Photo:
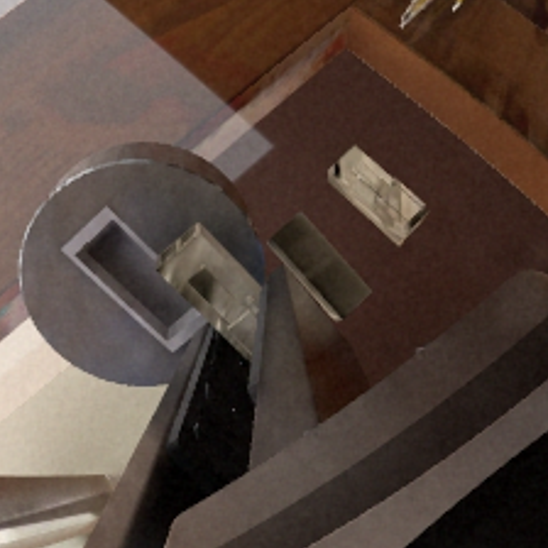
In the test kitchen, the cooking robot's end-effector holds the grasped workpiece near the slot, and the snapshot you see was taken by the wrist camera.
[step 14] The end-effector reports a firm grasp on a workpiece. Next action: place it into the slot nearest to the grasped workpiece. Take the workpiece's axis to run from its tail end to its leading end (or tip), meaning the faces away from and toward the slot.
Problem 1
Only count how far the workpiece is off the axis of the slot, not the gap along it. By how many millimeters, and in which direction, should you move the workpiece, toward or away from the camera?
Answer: 3.9 mm away from the camera
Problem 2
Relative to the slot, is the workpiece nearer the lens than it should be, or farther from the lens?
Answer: Nearer
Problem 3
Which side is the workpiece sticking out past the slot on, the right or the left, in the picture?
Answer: right
